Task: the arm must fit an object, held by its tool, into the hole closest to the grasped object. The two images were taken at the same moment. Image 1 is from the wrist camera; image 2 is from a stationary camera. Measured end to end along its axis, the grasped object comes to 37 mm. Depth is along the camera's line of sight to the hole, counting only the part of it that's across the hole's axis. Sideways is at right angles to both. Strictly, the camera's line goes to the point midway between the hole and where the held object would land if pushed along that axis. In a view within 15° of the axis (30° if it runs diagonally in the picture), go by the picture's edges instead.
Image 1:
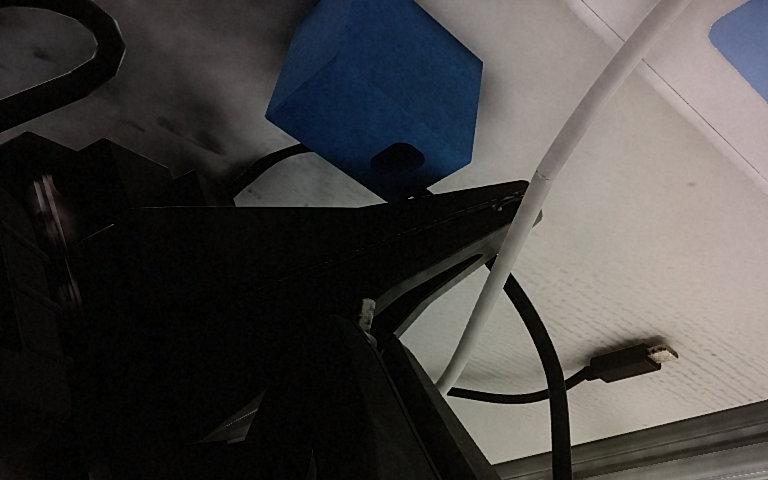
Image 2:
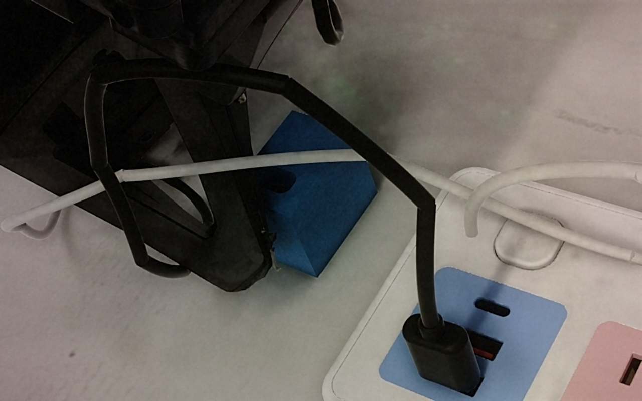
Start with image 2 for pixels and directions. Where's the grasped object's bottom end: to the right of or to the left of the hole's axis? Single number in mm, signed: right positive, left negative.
-1.4
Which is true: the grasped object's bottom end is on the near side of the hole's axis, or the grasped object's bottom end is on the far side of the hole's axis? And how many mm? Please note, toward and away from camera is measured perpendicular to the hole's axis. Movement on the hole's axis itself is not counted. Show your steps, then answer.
Image 2: leading end at (233, 97), hole at (276, 180)
Image 1: leading end at (357, 306), hole at (397, 161)
Let g be the gap along the axis, d the offset away from image 2's camera, and s the offset to the right in image 2
s ≈ -1.4 mm
In image 2 it looks 24.1 mm out along the axis: 0.69 g + 0.72 d = 24.1
In image 1 it looks -1.8 mm across the axis (right is positive): -0.95 d - 0.32 s = -1.8
Solving: g = 32.5 mm, d = 2.4 mm
Answer: Far side, 2.4 mm
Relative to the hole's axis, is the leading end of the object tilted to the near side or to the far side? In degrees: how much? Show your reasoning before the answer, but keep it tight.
If it were straight, the object would be seen about 49° from end-on
It's seen about 49° from end-on
Its back end leans 49 - 49 = 0°
Answer: 0°
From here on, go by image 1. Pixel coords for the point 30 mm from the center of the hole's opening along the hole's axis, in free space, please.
(371, 290)
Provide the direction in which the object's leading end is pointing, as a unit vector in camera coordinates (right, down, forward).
[0.17, -0.80, 0.57]
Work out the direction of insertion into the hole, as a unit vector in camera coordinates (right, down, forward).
[0.16, -0.81, 0.57]
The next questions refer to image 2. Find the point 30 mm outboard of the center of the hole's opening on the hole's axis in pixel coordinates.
(243, 107)
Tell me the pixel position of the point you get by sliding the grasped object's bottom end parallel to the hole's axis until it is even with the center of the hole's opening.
(269, 176)
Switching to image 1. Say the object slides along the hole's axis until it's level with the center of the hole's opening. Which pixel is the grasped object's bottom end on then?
(387, 166)
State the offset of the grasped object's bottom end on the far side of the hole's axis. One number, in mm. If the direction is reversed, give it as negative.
+2.0
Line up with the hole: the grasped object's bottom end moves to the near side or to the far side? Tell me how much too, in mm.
Near side, 2.0 mm
